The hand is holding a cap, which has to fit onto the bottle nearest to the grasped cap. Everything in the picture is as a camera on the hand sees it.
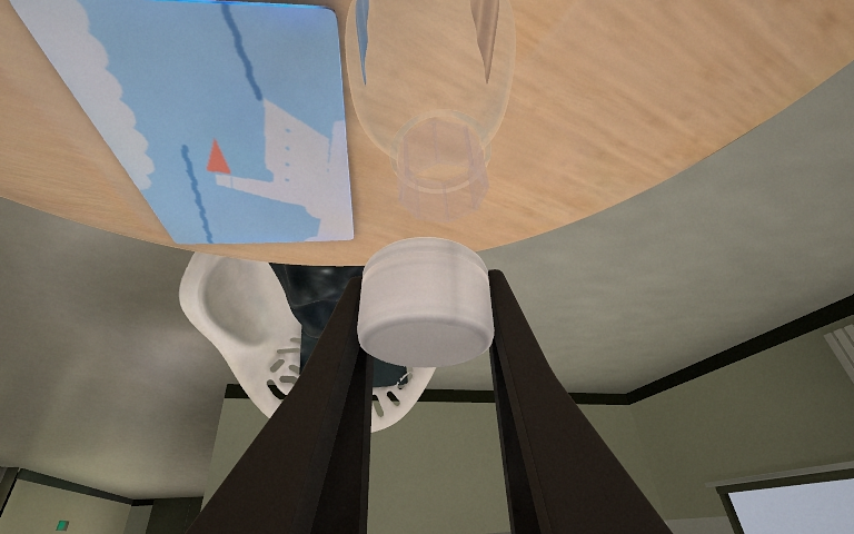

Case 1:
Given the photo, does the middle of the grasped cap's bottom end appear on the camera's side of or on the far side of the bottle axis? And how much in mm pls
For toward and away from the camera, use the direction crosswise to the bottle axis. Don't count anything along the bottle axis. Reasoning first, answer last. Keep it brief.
Leading end at [425, 269], bottle at [443, 194]
Gap along the axis ≈ 25.2 mm
Pushed straight on, it lands at [420, 198]
Its miss has a component of 2.5 px away from the camera
Scale that way ≈ 2.32 px/mm
Offset = 2.5 / 2.32 = 1.1 mm
Answer: 1.1 mm to the far side

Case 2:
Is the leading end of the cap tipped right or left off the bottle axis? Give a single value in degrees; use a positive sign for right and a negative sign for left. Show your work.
Leading end at [425, 269]
20 mm back along its center line: [425, 340]
If it were straight, that would be at [430, 340]
The difference has a component of 4.8 px left
At about 4.2 px/mm, that's 4.8 / 4.2 = 1.1 mm
Its tail end leans asin(1.1 / 20) = 3° that way, so its leading end points right
Answer: 3

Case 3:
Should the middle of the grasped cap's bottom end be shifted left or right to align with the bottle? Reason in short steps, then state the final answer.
Leading end at [425, 269], bottle at [443, 194]
Gap along the axis ≈ 25.2 mm
Pushed straight on, it lands at [420, 198]
Its miss has a component of 23.1 px left
Scale that way ≈ 3.37 px/mm
Offset = 23.1 / 3.37 = 6.9 mm
Answer: right
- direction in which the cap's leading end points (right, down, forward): [0.00, -0.84, 0.55]
